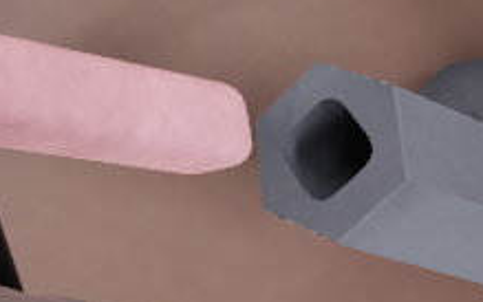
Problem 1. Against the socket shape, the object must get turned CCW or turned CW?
CCW
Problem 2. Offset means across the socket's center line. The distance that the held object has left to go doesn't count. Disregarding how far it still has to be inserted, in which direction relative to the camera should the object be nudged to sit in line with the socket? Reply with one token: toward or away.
toward
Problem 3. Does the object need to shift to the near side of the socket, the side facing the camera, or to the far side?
near
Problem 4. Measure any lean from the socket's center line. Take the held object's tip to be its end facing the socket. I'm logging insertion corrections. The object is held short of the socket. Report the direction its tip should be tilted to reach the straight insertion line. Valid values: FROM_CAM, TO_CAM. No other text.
TO_CAM
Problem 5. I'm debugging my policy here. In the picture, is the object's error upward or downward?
Downward
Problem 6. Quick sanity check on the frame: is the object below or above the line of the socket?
Below
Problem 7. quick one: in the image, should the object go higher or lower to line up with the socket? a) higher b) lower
a
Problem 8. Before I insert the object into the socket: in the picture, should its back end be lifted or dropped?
Lifted
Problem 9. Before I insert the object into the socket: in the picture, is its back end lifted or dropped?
Dropped
